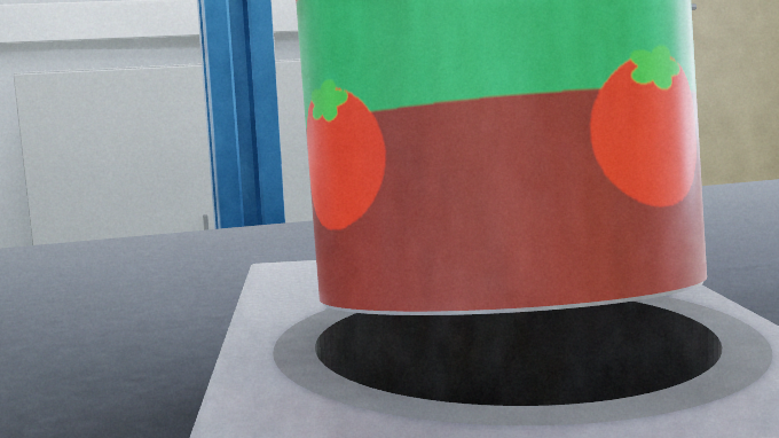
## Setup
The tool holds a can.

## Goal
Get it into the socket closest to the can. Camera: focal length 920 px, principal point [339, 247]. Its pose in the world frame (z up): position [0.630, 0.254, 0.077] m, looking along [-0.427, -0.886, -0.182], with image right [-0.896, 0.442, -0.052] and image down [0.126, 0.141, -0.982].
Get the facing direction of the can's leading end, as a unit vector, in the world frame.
[0.04, 0.13, -0.99]
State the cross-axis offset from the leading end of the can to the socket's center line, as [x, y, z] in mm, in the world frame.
[-0.5, 0.3, 0.0]
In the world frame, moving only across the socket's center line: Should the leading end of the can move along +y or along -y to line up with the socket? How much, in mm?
0 mm
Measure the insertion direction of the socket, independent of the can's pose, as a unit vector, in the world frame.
[0.00, 0.00, -1.00]
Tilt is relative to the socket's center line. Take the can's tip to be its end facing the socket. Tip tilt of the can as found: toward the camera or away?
As found, the tip is tilted 7° toward the camera.
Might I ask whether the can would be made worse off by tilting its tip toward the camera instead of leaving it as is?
Yes
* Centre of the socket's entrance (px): [510, 336]
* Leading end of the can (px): [506, 288]
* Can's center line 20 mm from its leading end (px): [497, 170]
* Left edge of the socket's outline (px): [318, 336]
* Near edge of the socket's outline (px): [512, 405]
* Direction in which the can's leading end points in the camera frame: [0.08, 1.00, 0.05]
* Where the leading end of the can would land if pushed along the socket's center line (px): [506, 336]
